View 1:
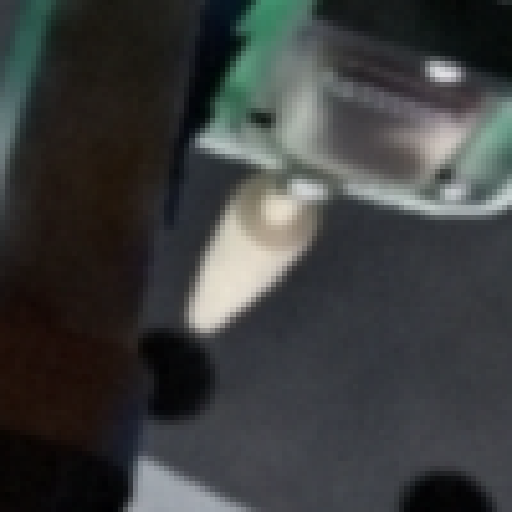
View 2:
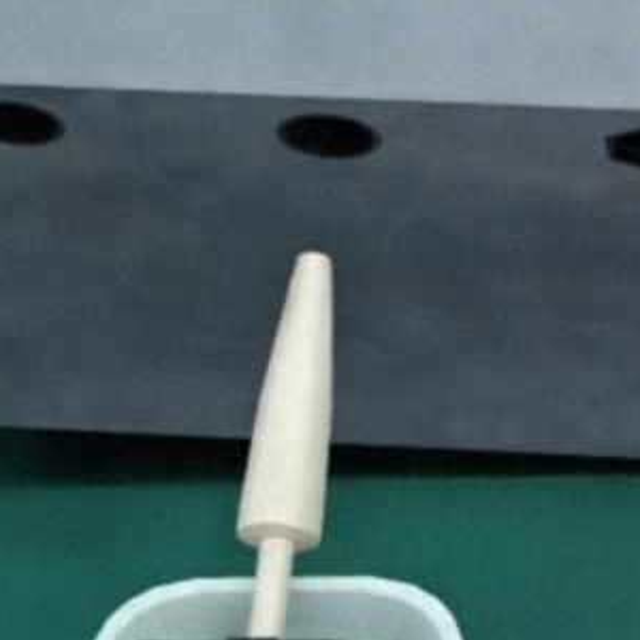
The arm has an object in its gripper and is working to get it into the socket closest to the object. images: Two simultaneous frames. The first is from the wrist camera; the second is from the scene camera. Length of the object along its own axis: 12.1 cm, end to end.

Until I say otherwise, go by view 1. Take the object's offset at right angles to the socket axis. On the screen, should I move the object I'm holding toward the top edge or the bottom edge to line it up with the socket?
bottom
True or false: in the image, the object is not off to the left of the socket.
True
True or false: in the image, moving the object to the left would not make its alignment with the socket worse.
True
